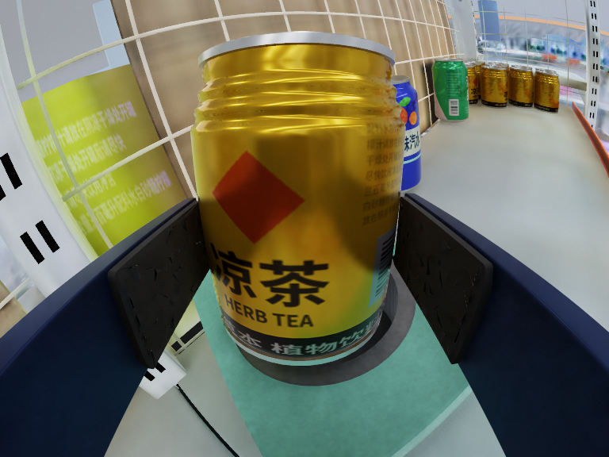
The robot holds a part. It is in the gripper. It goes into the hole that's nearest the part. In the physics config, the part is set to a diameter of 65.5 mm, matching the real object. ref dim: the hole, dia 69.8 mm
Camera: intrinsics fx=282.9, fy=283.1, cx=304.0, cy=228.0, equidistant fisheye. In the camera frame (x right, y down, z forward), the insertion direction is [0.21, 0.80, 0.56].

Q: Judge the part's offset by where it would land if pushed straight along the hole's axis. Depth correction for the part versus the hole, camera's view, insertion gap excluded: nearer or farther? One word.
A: farther
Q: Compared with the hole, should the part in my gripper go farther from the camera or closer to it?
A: It should go farther from the camera.
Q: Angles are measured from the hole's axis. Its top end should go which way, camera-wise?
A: Toward the camera.
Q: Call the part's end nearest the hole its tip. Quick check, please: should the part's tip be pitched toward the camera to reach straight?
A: No
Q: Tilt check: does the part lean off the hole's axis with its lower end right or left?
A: Left
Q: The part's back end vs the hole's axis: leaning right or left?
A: Right
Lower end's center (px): (301, 303)
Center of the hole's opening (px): (319, 297)
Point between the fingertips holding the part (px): (300, 233)
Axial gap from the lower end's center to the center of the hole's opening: 10 mm
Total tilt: 16 deg
